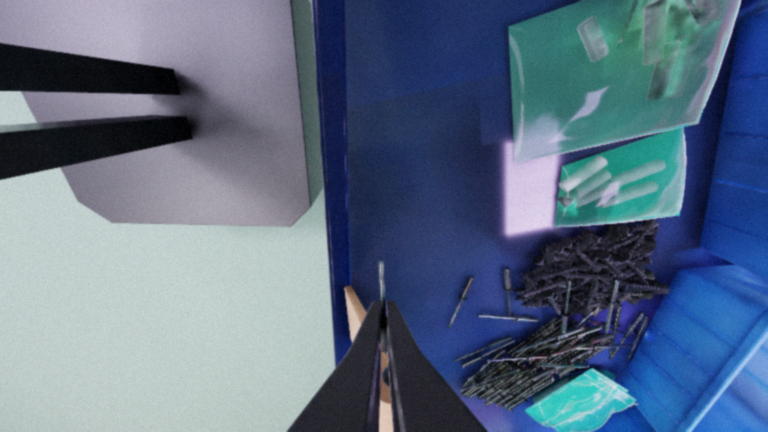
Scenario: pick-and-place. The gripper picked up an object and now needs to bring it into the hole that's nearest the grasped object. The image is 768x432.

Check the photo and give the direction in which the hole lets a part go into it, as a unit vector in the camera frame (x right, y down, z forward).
[0.03, 0.91, 0.42]
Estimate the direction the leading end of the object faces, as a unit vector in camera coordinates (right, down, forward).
[0.04, 0.91, 0.42]
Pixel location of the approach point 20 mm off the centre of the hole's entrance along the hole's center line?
[392, 345]
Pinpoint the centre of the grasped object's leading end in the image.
[385, 351]
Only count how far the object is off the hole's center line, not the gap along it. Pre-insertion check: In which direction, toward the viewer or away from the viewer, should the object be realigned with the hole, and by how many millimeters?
Toward the viewer, 3.7 mm
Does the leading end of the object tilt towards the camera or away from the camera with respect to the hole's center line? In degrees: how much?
0 deg
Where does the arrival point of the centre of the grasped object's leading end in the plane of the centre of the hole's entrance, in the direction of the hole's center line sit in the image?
[386, 368]
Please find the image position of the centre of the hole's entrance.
[393, 375]
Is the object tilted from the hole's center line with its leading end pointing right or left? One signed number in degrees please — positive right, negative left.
0
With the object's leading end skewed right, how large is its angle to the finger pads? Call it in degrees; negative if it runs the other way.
1
